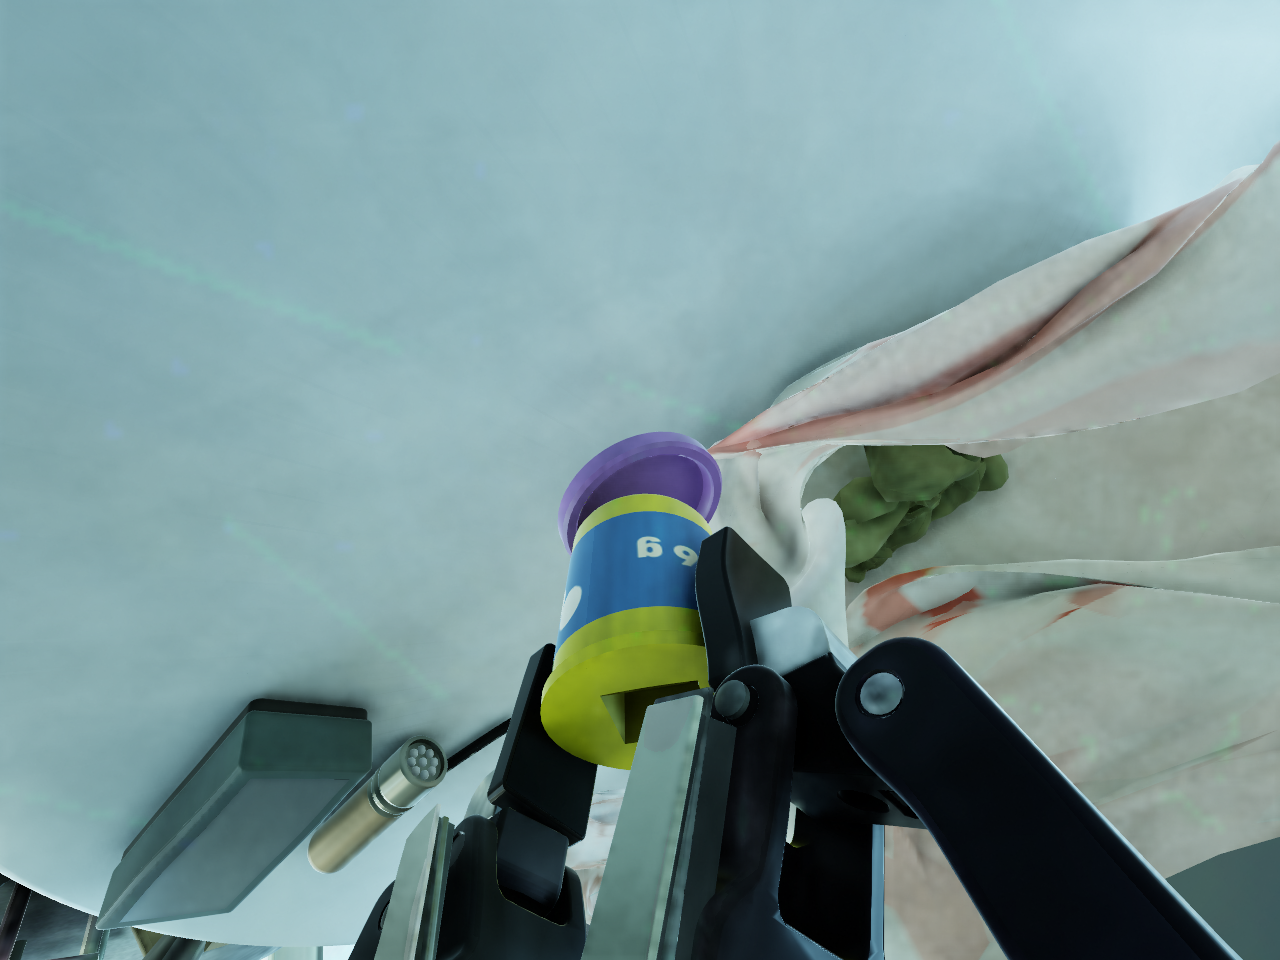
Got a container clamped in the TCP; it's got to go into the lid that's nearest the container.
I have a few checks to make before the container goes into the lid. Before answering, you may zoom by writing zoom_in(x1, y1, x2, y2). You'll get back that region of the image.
zoom_in(370, 290, 830, 750)
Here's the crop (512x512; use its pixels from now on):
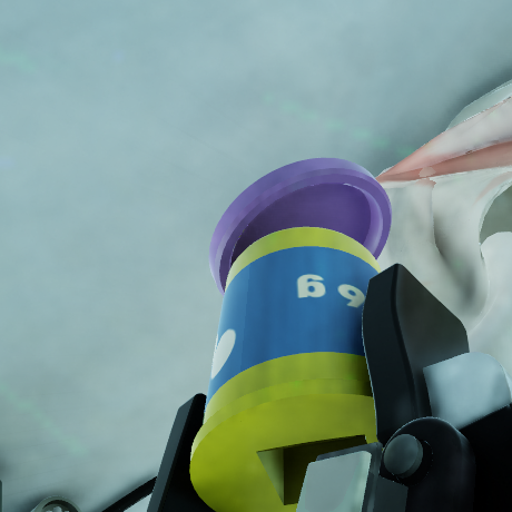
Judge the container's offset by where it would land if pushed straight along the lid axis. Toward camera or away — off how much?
5.4 mm toward the camera.
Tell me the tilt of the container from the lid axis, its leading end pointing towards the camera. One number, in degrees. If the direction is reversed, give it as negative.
-11.4
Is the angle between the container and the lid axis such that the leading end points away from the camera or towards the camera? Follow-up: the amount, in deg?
11.4° away
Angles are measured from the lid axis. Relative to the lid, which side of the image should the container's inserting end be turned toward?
Left
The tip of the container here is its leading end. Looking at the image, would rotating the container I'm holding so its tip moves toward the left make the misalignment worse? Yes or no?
No
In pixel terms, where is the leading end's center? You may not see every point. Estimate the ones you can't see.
x=304, y=285
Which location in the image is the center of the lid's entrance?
x=308, y=251
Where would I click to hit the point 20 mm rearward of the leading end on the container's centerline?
x=307, y=351
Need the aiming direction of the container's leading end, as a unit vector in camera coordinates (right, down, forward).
[-0.03, -0.61, 0.79]
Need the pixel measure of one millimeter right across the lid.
3.8
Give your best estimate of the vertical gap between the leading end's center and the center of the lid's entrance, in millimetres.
13.2
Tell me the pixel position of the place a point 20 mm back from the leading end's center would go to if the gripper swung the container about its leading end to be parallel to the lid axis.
x=339, y=350
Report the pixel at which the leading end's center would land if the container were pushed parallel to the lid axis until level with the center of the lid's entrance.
x=284, y=249
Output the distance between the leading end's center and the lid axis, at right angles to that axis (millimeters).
7.5
